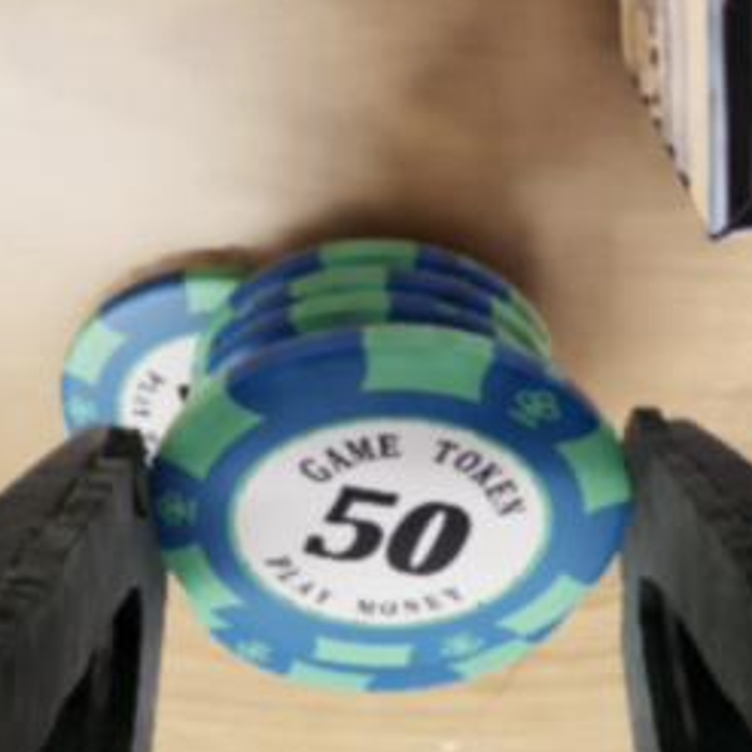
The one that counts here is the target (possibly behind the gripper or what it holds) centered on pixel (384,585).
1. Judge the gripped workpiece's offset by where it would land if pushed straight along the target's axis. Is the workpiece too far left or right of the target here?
right
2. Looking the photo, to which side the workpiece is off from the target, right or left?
Right
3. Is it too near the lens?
Yes
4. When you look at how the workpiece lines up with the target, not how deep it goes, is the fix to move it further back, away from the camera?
Yes
